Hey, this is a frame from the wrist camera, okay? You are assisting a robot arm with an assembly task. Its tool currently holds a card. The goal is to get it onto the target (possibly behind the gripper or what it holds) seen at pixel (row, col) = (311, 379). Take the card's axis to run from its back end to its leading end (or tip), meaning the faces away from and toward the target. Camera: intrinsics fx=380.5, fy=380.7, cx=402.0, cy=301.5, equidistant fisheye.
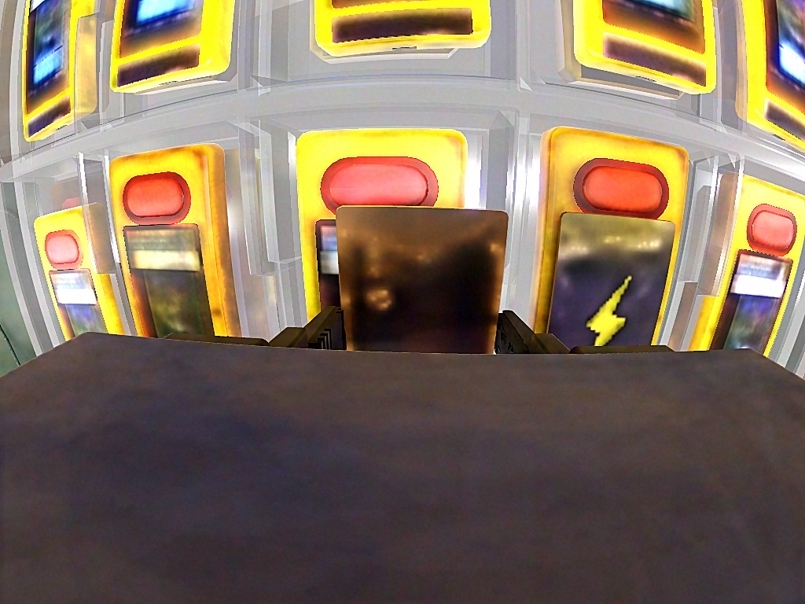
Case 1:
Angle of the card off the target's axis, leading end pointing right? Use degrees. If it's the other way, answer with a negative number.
-1.2
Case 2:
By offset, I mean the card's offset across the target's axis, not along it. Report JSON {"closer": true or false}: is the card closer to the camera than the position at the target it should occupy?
{"closer": false}
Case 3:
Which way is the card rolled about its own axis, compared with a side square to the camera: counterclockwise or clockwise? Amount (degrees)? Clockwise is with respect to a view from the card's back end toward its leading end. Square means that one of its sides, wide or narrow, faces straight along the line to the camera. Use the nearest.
Counterclockwise, 2.2 degrees
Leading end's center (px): [419, 328]
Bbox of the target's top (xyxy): [293, 130, 467, 443]
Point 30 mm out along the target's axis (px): [365, 353]
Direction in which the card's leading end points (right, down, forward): [0.07, -0.42, 0.91]
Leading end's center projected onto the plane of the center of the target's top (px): [419, 322]
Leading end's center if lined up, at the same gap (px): [377, 317]
